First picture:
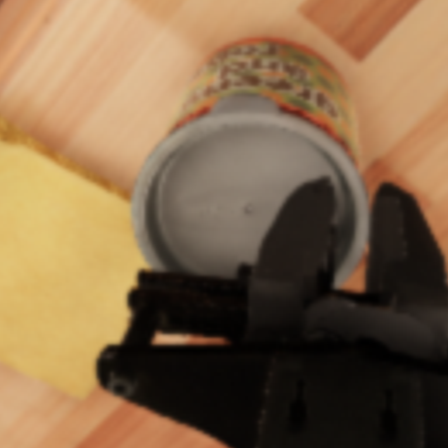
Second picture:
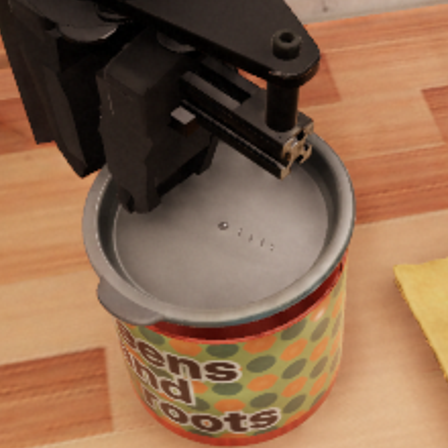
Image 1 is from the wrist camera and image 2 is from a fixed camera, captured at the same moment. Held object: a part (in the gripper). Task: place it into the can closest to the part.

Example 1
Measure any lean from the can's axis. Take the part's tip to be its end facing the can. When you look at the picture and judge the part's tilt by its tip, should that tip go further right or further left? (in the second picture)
The tip should go further left.
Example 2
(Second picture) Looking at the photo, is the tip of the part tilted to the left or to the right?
To the right.
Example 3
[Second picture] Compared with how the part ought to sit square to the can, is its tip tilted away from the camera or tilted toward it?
Away from the camera
